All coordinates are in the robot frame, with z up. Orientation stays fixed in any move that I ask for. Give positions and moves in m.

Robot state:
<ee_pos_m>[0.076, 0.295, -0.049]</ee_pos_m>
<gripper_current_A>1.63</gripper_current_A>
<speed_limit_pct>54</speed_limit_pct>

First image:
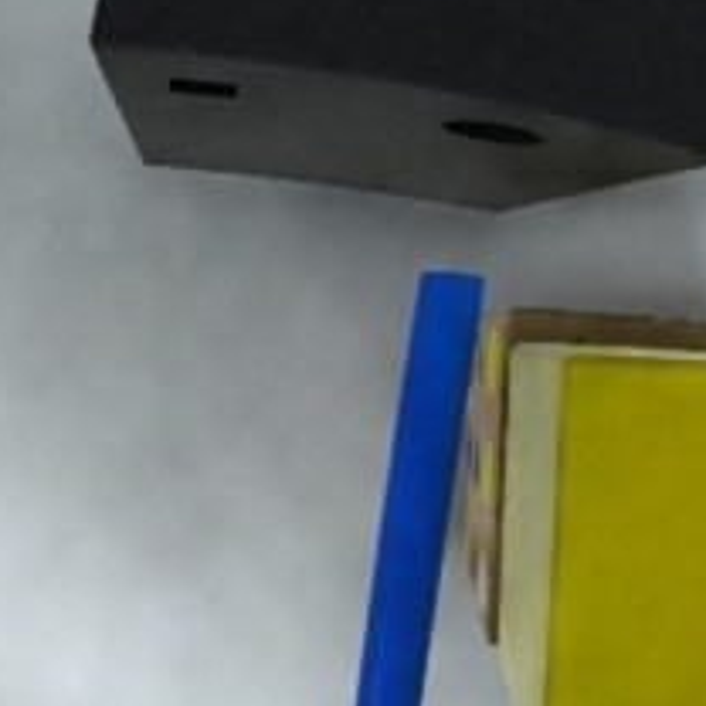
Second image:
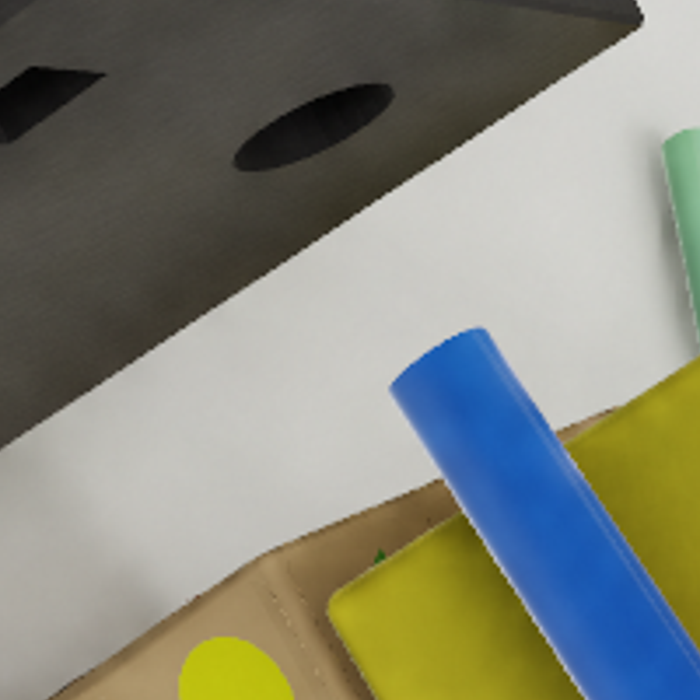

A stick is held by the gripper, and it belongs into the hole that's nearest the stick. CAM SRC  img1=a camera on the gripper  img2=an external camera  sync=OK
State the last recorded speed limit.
54%
